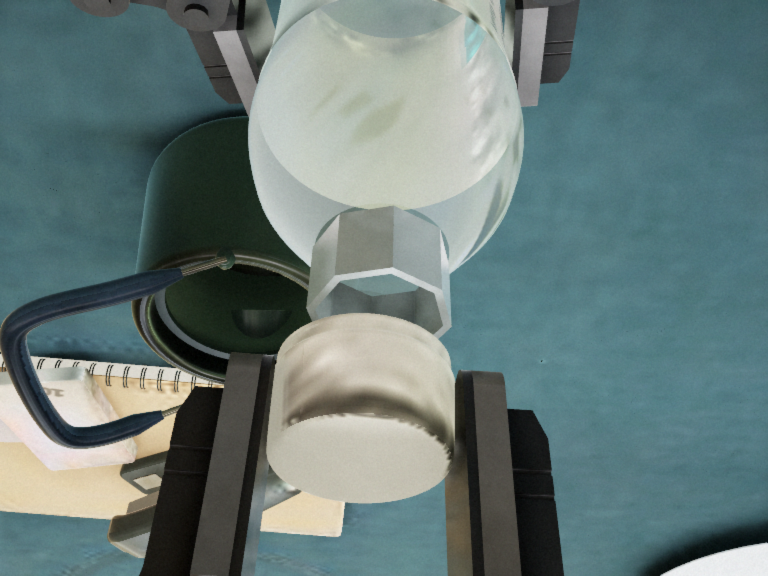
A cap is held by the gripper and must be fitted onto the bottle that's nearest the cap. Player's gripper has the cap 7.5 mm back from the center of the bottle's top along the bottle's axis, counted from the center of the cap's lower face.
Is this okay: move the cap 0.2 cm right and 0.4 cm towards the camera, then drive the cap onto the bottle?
Not yet. Swing the cap's back end 3 degrees towards the camera, pivoting on its leading end. Then make that move, and guide it straight on.
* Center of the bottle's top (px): x=379, y=317
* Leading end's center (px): x=364, y=365
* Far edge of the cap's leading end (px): x=362, y=411
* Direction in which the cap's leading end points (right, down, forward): [0.02, -0.77, 0.64]
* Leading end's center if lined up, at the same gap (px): x=378, y=351
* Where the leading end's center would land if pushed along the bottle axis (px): x=365, y=331
